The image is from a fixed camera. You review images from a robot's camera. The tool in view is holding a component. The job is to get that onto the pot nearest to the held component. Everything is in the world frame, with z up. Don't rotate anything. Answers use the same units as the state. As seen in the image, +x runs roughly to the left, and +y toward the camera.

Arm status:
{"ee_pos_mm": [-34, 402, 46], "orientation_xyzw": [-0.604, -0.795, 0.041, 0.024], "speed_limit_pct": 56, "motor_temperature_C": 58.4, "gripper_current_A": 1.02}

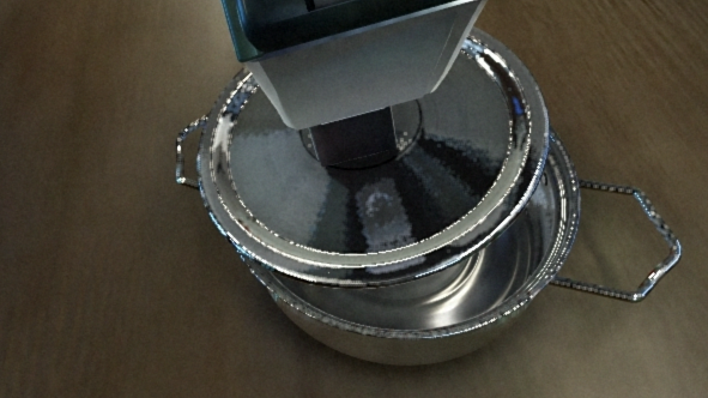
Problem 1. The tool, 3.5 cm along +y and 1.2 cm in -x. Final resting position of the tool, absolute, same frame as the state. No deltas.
[-46, 437, 46]

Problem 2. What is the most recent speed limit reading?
56%
